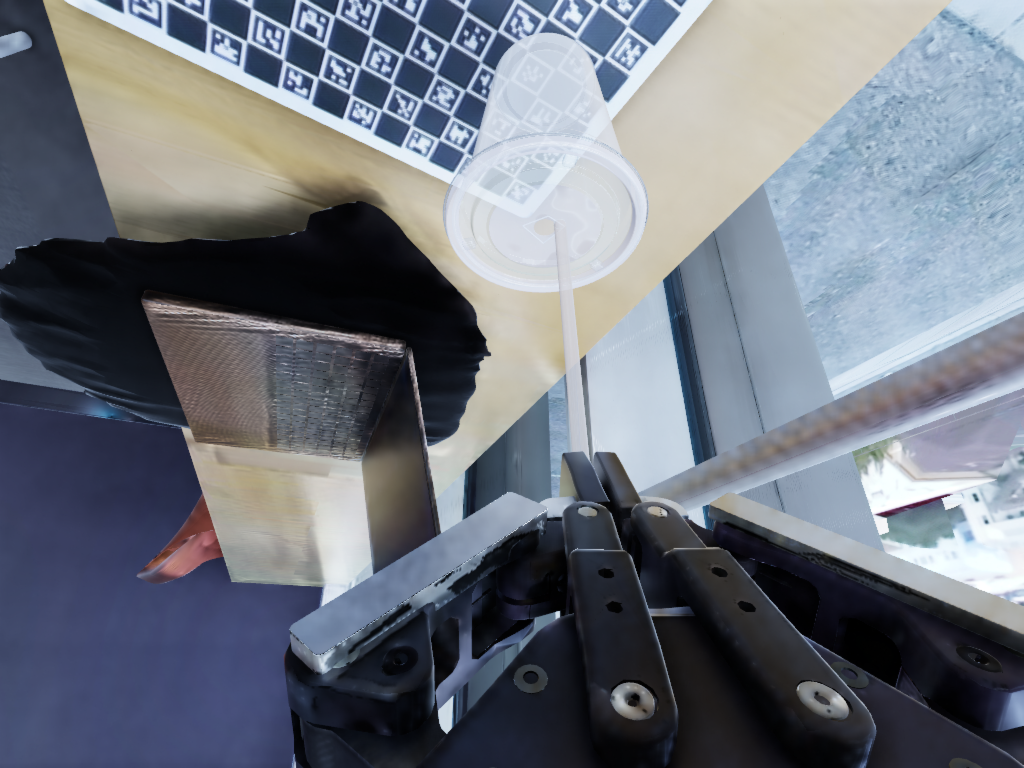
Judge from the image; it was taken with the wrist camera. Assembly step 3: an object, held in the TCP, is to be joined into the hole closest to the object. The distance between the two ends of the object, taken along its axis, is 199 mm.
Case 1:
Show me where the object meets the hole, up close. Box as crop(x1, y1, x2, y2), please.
crop(510, 170, 630, 290)
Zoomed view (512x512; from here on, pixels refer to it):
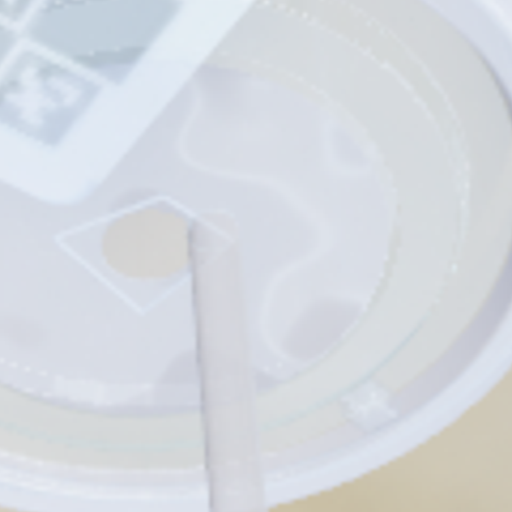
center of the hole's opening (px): [138, 256]

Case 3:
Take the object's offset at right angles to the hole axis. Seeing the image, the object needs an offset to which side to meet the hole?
The left

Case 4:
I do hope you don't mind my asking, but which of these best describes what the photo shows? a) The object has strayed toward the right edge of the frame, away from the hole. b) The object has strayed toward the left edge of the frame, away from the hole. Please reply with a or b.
a

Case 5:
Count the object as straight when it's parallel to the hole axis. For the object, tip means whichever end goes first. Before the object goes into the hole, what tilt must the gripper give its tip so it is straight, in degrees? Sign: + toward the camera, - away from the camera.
+5°

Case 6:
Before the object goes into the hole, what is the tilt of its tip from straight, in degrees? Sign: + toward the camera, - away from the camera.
-5°
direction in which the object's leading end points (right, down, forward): [-0.01, -0.83, 0.56]
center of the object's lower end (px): [213, 230]
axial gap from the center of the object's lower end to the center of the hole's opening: 3.6 mm
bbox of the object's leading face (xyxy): [186, 208, 239, 252]

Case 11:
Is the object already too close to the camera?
Yes

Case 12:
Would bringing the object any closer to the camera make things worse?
Yes
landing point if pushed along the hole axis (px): [211, 207]
